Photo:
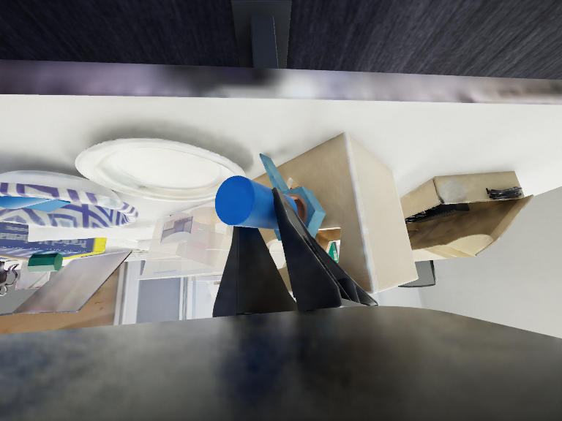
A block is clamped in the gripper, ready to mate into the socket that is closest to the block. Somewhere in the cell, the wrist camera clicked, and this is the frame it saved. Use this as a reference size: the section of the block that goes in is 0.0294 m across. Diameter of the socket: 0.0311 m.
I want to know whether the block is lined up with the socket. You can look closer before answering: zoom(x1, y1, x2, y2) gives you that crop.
zoom(200, 110, 360, 270)
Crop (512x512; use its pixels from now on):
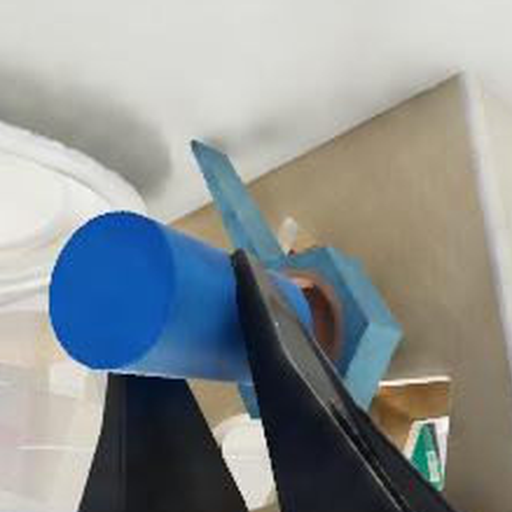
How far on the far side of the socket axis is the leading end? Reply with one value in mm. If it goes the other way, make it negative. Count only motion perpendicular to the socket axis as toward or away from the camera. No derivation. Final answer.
0.0
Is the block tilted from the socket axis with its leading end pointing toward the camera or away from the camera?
away
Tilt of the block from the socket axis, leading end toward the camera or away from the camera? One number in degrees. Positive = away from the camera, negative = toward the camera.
13.4
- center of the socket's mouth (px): (287, 334)
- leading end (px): (259, 327)
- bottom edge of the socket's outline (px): (273, 390)
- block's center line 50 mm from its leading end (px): (141, 297)
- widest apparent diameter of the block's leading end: 115 px
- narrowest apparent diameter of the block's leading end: 101 px
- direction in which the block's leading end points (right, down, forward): [0.45, 0.12, 0.88]
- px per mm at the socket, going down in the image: 3.7
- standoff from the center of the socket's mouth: 11.6 mm
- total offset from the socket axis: 0.0 mm
